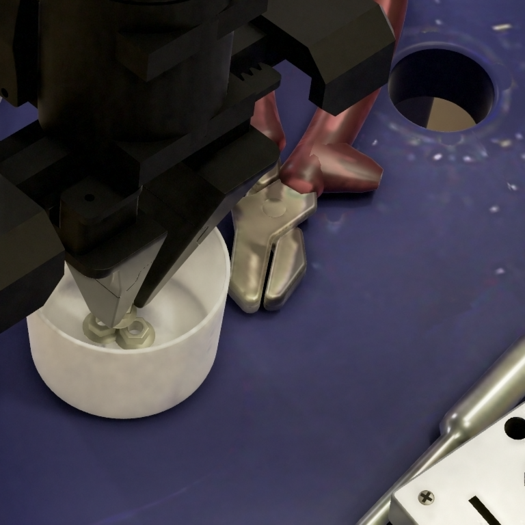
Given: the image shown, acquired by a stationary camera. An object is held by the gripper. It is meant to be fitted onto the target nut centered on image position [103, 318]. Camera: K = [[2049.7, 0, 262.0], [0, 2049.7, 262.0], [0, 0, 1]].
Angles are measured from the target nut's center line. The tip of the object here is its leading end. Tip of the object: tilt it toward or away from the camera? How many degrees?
Toward, 5°
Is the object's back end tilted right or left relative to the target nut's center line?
right
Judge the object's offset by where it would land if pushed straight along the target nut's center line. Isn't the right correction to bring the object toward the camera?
Yes
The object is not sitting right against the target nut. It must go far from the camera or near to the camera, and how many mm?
Near to the camera, by 1 mm.
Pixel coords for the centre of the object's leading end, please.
[116, 310]
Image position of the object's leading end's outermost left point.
[96, 307]
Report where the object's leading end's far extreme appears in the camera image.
[117, 292]
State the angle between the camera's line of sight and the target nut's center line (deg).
33°
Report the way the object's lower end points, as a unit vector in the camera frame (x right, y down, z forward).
[-0.31, 0.49, 0.82]
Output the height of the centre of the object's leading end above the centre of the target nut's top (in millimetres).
4 mm
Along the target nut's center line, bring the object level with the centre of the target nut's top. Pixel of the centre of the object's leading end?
[116, 317]
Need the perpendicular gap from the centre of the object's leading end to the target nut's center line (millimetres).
4 mm
